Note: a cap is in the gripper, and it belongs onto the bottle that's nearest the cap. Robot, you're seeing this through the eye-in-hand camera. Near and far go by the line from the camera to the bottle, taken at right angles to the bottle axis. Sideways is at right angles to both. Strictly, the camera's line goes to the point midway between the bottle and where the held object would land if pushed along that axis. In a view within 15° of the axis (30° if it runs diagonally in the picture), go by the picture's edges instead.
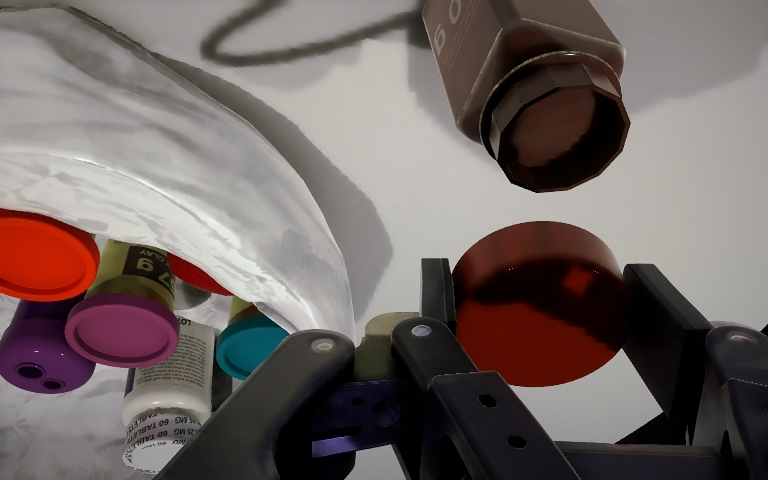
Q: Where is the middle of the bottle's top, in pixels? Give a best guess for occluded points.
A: (563, 143)

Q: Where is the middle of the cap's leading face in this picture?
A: (532, 290)

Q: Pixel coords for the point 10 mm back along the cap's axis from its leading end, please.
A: (538, 316)

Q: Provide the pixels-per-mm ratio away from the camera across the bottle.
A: 2.6

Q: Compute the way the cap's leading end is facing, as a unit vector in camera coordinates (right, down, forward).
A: [0.05, -0.57, 0.82]

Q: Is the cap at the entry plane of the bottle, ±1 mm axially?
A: No

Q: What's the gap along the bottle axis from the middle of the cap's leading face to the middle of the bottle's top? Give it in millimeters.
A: 38 mm

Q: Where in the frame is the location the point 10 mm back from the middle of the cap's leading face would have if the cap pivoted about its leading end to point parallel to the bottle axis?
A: (543, 321)

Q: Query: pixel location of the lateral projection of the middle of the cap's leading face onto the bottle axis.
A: (610, 239)

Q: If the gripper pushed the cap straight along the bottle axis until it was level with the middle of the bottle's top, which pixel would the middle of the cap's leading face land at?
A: (499, 193)

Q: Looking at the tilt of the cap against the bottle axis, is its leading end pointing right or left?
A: Right

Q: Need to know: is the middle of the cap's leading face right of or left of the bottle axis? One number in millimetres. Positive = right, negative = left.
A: -22

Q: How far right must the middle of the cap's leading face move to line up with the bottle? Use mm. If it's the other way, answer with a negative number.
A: 22

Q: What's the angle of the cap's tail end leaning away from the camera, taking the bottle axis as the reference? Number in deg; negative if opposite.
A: -13

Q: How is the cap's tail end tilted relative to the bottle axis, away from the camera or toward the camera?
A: Toward

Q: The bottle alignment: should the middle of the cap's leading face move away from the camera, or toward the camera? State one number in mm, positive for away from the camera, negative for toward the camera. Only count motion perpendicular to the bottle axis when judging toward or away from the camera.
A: -9

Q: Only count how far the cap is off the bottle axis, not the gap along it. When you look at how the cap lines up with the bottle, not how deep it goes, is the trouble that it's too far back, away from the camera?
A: Yes

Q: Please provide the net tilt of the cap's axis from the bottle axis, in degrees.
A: 14
